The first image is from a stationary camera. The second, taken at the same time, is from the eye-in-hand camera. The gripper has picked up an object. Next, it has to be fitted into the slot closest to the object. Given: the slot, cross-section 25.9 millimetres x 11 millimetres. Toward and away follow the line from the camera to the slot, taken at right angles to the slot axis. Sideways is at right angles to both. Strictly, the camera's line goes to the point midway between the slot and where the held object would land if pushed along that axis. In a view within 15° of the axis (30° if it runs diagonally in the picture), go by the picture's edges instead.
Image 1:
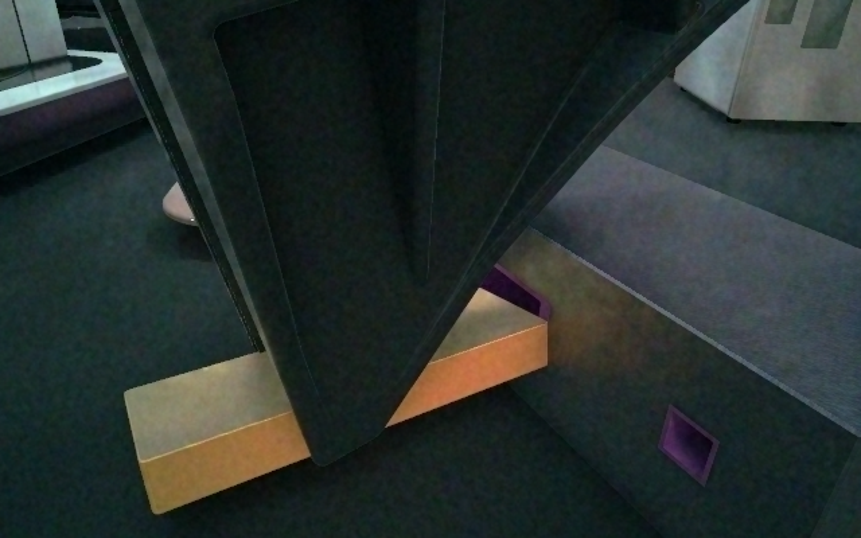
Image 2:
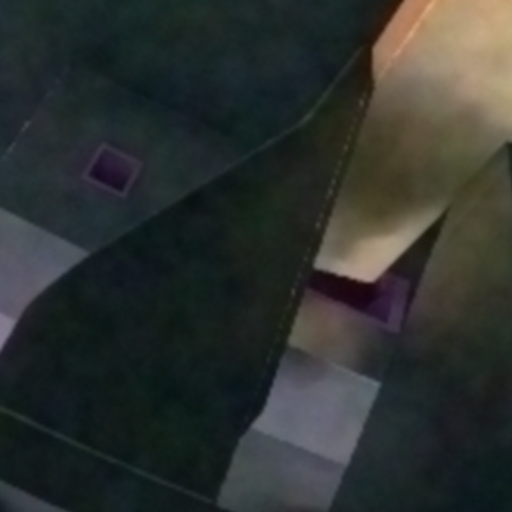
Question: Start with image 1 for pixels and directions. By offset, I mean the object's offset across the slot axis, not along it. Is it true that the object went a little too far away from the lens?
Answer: No
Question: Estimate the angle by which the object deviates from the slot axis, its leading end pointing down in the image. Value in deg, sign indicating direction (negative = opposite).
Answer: -1
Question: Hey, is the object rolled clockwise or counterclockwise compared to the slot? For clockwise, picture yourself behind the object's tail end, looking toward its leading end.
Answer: Counterclockwise
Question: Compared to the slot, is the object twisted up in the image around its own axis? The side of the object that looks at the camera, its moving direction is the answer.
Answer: Yes
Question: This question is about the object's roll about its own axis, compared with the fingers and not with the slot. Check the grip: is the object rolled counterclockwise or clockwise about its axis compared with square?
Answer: Counterclockwise
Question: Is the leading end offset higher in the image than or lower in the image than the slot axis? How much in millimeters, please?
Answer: Lower, 6.5 mm
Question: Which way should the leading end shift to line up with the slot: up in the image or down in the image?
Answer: Up
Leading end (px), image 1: (512, 323)
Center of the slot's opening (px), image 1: (501, 295)
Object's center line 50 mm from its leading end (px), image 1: (287, 398)
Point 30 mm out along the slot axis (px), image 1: (377, 330)
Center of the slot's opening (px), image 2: (338, 277)
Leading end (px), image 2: (319, 249)
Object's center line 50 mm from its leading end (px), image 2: (440, 98)
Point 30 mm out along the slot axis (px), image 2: (409, 203)
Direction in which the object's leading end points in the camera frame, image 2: [-0.36, 0.51, 0.78]
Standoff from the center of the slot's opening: 0.8 mm
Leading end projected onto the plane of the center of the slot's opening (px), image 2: (318, 251)
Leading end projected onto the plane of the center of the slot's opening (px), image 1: (515, 322)
